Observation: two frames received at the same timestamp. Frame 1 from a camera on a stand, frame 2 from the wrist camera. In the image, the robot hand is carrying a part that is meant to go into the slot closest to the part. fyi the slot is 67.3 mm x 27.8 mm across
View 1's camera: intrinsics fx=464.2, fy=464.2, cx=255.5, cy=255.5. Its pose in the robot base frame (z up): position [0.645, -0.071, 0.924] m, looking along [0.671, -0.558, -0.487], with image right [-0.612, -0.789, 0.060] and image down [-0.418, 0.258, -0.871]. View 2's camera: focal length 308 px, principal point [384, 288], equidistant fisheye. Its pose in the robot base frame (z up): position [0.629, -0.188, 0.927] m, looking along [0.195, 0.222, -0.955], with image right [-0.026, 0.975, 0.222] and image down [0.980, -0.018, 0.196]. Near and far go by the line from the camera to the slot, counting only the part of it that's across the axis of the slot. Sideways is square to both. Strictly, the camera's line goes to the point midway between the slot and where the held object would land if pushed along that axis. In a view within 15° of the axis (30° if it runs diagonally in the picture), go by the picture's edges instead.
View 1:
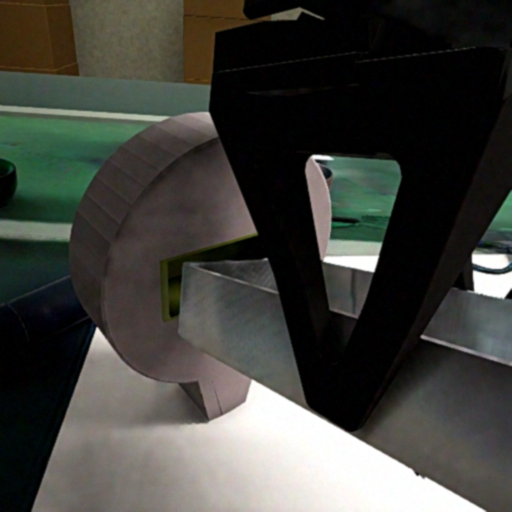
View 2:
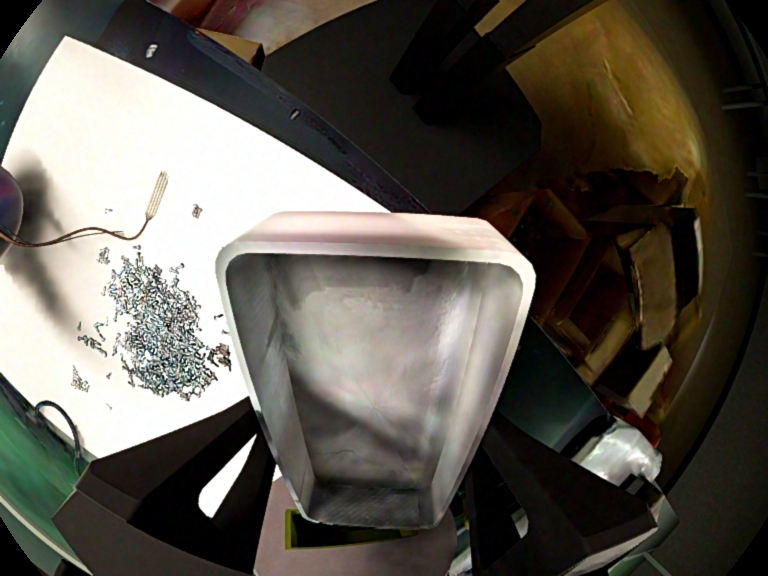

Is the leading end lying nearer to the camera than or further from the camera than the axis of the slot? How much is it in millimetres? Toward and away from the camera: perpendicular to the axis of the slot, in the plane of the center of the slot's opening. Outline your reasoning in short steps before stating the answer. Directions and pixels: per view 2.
View 2: leading end at [371, 506], slot at [349, 525]
View 1: leading end at [245, 291], slot at [235, 268]
Let g be the gap along the axis, d the offset away from view 2's camera, and s the offset to the right in view 2
s ≈ 12.5 mm
In view 2 it looks 9.9 mm out along the axis: 0.57 g + 0.82 d - 0.05 s = 9.9
In view 1 it looks 4.9 mm across the axis (down is positive): 0.8 d + 0.6 s = 4.9
Solving: g = 23.1 mm, d = -3.2 mm
Answer: Nearer, 3.2 mm
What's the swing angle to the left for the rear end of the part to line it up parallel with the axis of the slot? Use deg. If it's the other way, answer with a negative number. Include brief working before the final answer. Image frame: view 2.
Leading end at [371, 506]
50 mm back along its center line: [371, 460]
If it were straight, that would be at [371, 436]
The difference has a component of 1.9 px to the left
At about 2.41 px/mm, that's 1.9 / 2.41 = 0.8 mm
Its rear end leans asin(0.8 / 50) = 1° that way, so its leading end points to the right
Answer: -1
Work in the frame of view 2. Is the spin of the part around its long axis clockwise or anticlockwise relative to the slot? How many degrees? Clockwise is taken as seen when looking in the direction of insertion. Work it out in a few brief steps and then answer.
Across its leading end, its midline runs from [314, 500] to [429, 507]
Matched to the slot, that would run from [313, 512] to [426, 495]
So it's rolled about 14° clockwise
Answer: Clockwise, 14°
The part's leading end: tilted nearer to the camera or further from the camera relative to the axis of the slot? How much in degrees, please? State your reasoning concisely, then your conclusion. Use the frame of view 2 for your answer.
If it were straight, the part would be seen about 38° from end-on
It's seen about 23° from end-on
Its rear end leans 38 - 23 = 15° nearer to the camera, so its leading end points further from the camera
Answer: Further, 15°
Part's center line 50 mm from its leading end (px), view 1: [344, 326]
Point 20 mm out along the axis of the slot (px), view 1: [262, 289]
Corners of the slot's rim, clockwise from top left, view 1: [167, 261], [293, 224], [288, 274], [169, 318]
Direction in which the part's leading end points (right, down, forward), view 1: [-0.65, -0.16, 0.75]
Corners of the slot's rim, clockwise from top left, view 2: [290, 510], [399, 500], [412, 534], [290, 547]
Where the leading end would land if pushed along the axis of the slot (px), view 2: [371, 529]
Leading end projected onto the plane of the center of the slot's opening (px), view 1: [213, 266]
